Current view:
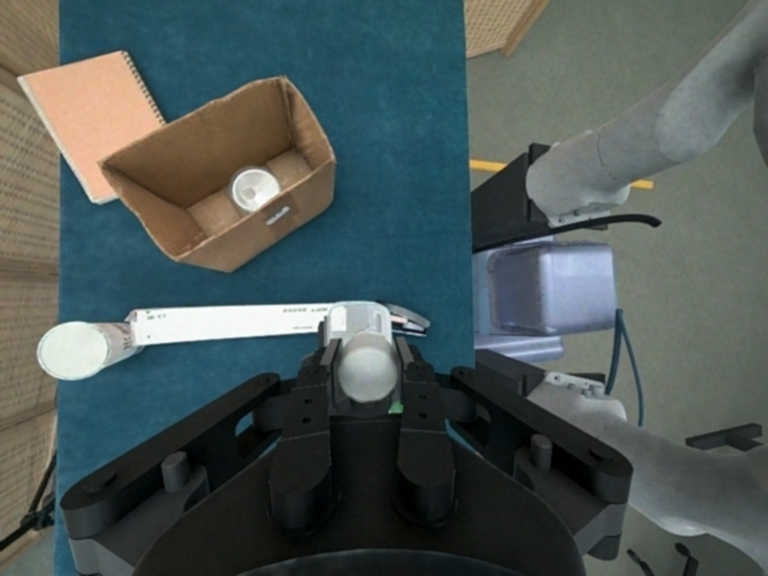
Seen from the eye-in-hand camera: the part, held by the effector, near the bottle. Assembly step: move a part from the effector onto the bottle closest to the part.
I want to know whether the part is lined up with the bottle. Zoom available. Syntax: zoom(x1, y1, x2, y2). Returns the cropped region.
zoom(320, 290, 420, 390)
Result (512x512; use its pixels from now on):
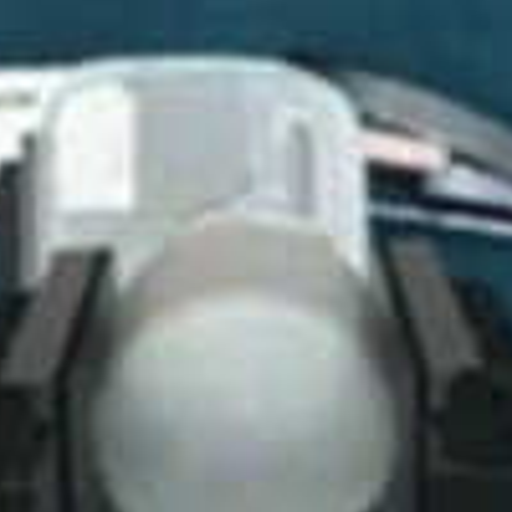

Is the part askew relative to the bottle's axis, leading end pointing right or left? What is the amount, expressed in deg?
Right, 8°

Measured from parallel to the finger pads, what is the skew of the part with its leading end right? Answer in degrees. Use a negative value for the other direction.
0

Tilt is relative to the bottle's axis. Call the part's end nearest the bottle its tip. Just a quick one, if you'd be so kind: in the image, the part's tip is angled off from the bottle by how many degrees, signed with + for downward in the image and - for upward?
-11°

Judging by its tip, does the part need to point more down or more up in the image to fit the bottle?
down

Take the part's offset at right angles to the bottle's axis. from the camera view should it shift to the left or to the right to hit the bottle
to the right

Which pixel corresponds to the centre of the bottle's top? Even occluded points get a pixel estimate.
(263, 316)

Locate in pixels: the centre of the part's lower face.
(246, 352)

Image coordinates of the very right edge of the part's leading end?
(384, 353)

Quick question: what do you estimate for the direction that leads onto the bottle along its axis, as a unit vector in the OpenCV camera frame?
[-0.19, 0.02, 0.98]

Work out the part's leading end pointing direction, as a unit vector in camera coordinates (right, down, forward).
[-0.06, -0.16, 0.99]

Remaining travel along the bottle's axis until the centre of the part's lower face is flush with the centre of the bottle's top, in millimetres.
Can't tell exactly from this far: probably 8 to 26 mm. A closer look would settle it.

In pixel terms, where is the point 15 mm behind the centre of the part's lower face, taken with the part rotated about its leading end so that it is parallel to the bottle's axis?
(264, 388)

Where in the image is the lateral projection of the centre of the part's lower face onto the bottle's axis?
(285, 351)

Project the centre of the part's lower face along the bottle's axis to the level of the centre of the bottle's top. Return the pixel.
(227, 316)
